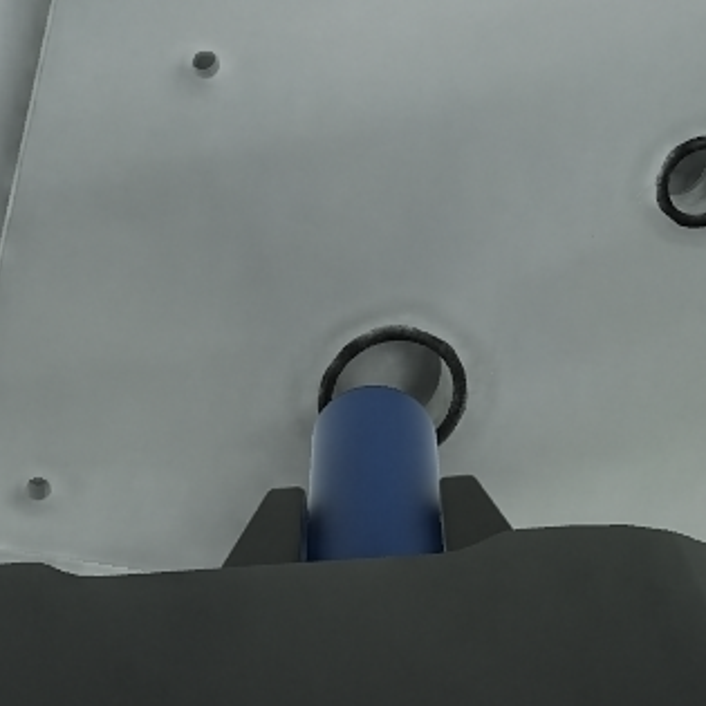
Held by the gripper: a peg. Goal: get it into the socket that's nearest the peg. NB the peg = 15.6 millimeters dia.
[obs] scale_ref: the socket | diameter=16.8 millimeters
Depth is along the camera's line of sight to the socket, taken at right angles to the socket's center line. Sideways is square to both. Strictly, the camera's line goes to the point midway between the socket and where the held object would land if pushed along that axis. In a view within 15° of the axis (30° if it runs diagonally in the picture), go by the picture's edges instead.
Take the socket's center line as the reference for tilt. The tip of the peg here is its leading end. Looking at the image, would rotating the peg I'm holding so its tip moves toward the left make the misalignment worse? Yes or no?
No
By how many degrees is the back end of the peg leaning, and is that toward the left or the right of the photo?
10°, toward the left.
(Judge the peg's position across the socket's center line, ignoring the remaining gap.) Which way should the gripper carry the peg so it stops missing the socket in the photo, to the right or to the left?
It should carry it to the right.
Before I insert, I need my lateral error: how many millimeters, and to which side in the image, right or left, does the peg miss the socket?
4.5 mm, left
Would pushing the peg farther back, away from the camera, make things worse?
No
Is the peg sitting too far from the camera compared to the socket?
No
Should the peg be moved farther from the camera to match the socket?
Yes
